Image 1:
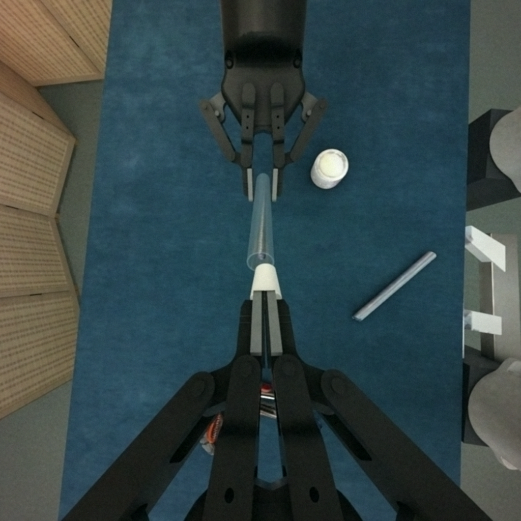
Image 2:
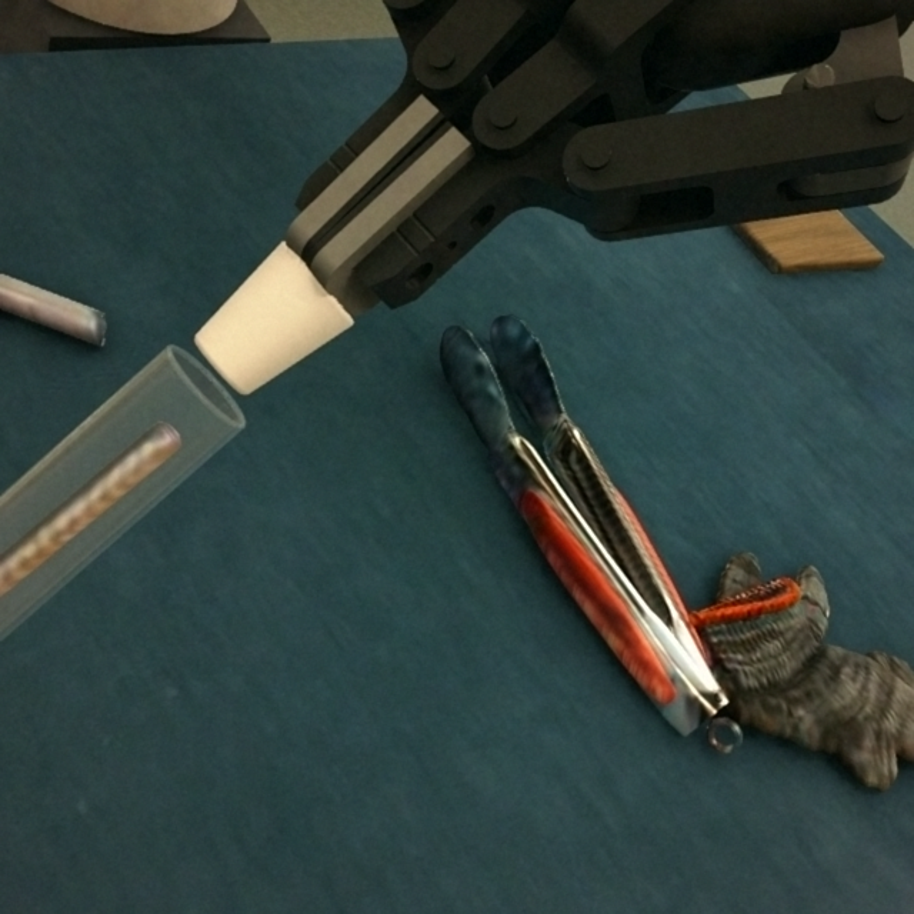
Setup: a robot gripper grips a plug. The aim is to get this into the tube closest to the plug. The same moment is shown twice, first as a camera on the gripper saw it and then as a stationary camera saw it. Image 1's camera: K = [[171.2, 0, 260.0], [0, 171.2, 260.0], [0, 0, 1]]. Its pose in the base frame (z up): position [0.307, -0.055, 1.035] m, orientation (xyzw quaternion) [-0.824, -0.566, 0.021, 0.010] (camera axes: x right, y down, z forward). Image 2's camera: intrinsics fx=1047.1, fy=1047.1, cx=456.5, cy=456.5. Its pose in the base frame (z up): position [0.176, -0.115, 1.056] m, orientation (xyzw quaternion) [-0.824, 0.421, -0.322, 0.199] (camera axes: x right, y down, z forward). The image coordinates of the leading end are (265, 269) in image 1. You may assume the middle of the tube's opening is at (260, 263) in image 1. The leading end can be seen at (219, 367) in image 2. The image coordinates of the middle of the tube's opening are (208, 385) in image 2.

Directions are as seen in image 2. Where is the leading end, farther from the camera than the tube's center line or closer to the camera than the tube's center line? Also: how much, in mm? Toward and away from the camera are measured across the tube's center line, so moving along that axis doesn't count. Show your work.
Image 2: leading end at (219, 367), tube at (208, 385)
Image 1: leading end at (265, 269), tube at (260, 263)
Let g be the gap along the axis, d the offset away from image 2's camera, and s the offset downward in image 2
s ≈ -1.2 mm
In image 2 it looks 4.0 mm out along the axis: 0.98 g + 0.2 d = 4.0
In image 1 it looks 3.9 mm across the axis (right is positive): 0.53 d - 0.85 s = 3.9
Solving: g = 3.0 mm, d = 5.4 mm
So: farther, 5.4 mm
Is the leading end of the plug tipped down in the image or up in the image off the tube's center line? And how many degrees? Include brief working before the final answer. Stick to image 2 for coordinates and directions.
Leading end at (219, 367)
20 mm back along its center line: (296, 301)
If it were straight, that would be at (294, 299)
The difference has a component of 3.3 px down in the image
At about 5.21 px/mm, that's 3.3 / 5.21 = 0.6 mm
Its rear end leans asin(0.6 / 20) = 2° that way, so its leading end points up in the image
So: up, 2 deg
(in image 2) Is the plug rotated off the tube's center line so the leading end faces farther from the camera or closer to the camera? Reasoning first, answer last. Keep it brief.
If it were straight, the plug would be seen about 80° from end-on
It's seen about 84° from end-on
Its rear end leans 84 - 80 = 4° farther from the camera, so its leading end points closer to the camera
So: closer
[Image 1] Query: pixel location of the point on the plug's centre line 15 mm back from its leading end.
(265, 285)
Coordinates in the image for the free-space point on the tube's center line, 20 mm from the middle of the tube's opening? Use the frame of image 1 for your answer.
(260, 283)
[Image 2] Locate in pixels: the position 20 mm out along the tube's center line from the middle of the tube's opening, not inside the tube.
(285, 316)
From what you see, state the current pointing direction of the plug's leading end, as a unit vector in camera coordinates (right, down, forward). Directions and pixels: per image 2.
[-0.76, 0.65, 0.00]
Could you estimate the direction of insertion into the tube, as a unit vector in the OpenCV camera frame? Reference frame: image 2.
[-0.75, 0.66, 0.07]
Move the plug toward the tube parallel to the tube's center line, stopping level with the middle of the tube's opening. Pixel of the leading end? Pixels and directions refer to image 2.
(208, 377)
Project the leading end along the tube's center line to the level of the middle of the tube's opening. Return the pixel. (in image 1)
(265, 266)
